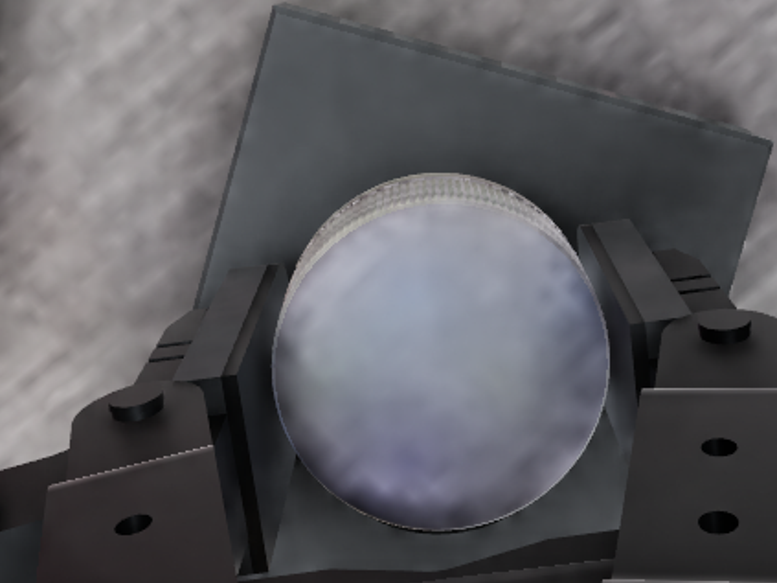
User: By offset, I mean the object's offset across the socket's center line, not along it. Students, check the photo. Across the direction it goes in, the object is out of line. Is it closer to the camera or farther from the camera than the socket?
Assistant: Closer
